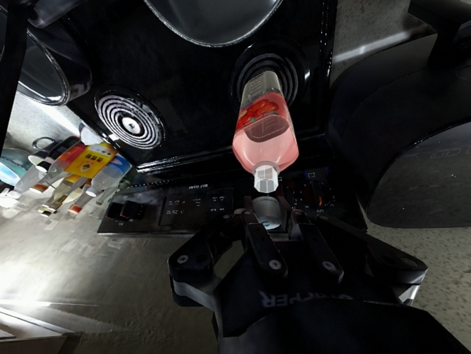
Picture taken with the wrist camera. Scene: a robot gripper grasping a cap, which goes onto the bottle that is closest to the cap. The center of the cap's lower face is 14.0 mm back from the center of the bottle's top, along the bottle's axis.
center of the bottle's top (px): (265, 186)
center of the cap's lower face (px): (264, 204)
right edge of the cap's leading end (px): (278, 203)
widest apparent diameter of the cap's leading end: 28 px
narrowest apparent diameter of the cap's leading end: 15 px
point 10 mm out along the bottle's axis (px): (266, 193)
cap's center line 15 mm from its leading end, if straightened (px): (264, 216)
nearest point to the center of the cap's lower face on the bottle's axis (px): (266, 196)
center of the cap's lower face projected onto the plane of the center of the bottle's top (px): (263, 193)
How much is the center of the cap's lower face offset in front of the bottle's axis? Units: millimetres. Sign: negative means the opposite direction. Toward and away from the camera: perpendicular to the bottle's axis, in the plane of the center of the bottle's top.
-14.7
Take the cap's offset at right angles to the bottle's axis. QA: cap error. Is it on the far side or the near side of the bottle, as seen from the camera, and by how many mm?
Far side, 14.7 mm
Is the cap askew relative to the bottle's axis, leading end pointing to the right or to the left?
left
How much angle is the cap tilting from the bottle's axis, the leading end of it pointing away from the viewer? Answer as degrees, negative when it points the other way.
1
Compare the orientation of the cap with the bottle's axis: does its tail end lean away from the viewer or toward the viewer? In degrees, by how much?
toward, 1°
